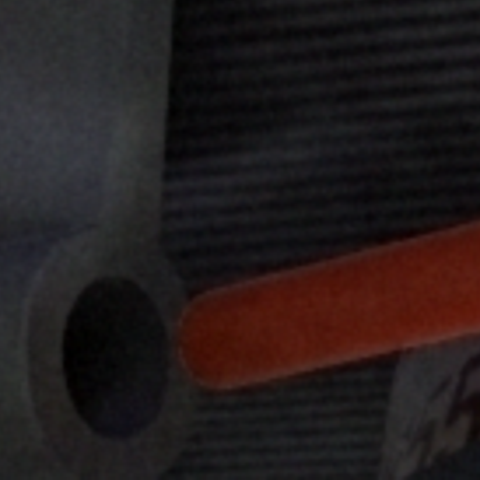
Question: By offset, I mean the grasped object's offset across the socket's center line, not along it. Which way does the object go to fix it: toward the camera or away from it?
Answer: Toward the camera, 2 mm.
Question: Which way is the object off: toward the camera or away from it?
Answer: Away from the camera, 2 mm.
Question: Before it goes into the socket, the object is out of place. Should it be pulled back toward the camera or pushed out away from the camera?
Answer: Pulled back
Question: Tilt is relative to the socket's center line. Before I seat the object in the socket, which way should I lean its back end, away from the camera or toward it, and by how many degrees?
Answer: Away from the camera, by 13 degrees.
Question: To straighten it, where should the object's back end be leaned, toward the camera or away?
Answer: It should be leaned away from the camera.
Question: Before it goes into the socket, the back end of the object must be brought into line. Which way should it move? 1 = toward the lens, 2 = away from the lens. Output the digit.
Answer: 2
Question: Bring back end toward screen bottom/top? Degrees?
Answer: Toward screen bottom, 2°
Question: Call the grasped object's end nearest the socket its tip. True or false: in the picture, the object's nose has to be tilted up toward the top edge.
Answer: True
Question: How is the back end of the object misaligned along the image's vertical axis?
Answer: Tilted up
